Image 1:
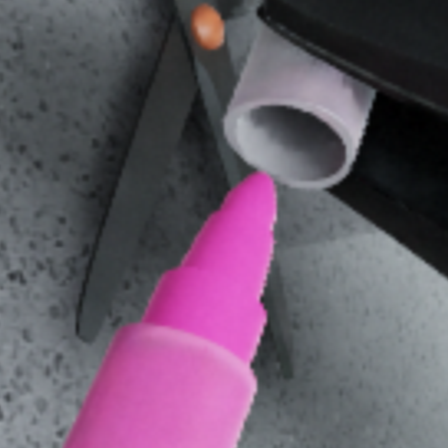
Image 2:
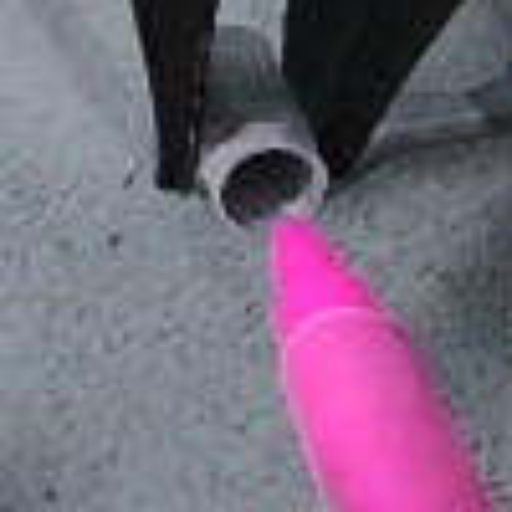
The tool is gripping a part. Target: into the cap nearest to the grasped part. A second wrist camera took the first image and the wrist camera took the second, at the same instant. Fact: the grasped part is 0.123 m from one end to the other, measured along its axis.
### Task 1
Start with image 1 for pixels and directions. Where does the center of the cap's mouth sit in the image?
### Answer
[290, 143]
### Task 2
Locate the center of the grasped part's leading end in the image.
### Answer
[263, 175]
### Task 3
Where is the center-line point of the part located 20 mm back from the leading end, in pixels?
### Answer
[202, 324]
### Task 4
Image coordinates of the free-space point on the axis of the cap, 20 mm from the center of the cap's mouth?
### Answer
[237, 289]
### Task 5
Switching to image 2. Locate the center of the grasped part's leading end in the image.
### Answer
[286, 220]
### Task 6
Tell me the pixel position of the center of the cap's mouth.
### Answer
[269, 190]
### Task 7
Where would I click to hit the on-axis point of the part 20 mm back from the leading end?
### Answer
[329, 326]
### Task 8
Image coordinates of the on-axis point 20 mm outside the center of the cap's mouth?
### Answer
[307, 288]
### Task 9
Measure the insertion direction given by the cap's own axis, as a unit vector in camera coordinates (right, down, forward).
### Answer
[-0.31, -0.49, 0.82]
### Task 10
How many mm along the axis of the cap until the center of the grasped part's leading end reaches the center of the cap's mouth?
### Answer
4.0 mm
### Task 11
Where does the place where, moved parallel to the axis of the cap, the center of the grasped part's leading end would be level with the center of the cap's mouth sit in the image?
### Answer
[278, 202]
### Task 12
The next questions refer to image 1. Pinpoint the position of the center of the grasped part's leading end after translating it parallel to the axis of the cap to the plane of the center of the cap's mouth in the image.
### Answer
[273, 148]
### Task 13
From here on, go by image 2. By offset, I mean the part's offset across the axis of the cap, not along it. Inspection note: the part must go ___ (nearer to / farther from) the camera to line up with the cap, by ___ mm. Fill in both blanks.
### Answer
Nearer to, 2.2 mm
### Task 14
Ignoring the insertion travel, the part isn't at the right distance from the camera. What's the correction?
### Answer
Bring it closer to the camera.
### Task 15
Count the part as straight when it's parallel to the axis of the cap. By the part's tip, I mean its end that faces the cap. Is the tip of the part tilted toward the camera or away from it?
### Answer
toward
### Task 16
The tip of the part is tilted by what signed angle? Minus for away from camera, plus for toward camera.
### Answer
+2°
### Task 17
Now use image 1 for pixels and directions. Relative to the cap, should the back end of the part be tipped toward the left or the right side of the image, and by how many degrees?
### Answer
Toward the right side, 2 degrees
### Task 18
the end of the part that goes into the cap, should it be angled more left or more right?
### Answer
left
